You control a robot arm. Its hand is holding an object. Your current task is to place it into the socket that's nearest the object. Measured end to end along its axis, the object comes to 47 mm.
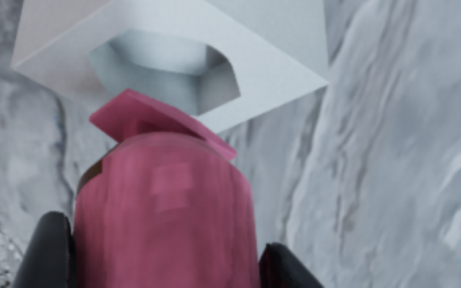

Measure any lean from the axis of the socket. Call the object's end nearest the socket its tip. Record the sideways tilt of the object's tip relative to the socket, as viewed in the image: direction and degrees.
Left, 3°

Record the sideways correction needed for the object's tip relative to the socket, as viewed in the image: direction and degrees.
Right, 3°

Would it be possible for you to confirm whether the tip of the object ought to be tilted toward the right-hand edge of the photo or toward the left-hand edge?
It ought to be tilted toward the right-hand edge.

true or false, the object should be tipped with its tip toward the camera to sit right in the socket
true

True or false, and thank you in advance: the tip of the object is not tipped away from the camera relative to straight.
False
